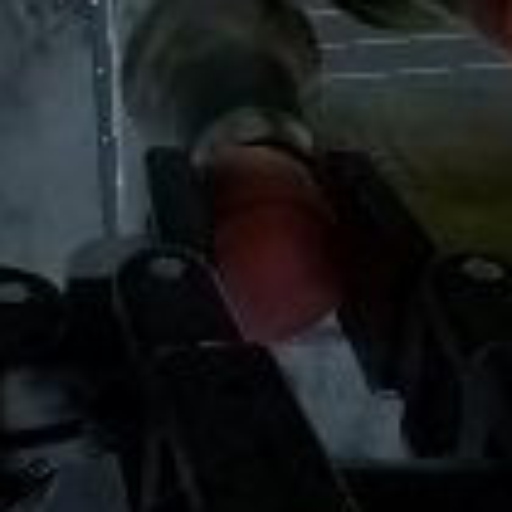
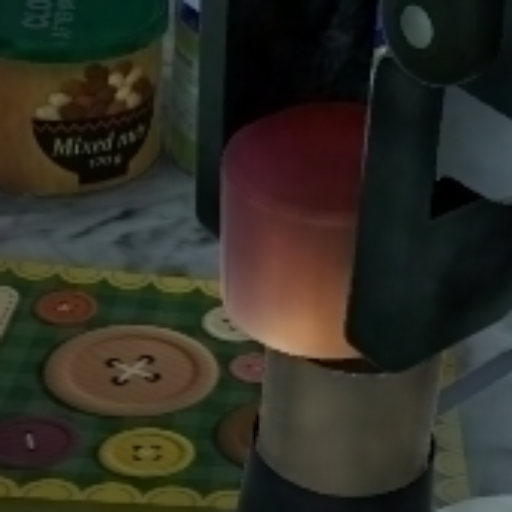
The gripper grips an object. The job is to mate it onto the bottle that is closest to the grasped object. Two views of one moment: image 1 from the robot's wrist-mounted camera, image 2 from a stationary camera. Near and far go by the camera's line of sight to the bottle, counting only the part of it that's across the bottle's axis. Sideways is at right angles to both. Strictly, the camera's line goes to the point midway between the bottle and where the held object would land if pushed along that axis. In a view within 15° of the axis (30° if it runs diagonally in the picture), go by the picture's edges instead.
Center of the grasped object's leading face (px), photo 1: [244, 215]
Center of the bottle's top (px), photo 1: [265, 198]
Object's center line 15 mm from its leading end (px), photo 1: [259, 262]
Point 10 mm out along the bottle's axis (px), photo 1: [274, 222]
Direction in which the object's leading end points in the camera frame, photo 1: [0.01, -0.41, 0.91]
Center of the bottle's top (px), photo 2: [359, 320]
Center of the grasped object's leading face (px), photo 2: [328, 291]
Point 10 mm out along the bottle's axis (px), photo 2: [369, 248]
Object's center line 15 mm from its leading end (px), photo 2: [335, 185]
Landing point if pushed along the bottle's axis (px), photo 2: [326, 311]
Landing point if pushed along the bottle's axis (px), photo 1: [242, 209]
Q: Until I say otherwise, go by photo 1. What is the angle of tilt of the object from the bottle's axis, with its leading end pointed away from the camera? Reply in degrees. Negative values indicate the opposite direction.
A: -6
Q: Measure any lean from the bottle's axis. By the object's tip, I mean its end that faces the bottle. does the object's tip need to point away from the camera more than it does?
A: yes
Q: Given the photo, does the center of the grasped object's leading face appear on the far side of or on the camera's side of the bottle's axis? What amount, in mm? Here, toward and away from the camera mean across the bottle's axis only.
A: 0 mm
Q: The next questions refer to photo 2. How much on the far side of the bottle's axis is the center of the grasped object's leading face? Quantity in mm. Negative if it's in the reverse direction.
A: 1
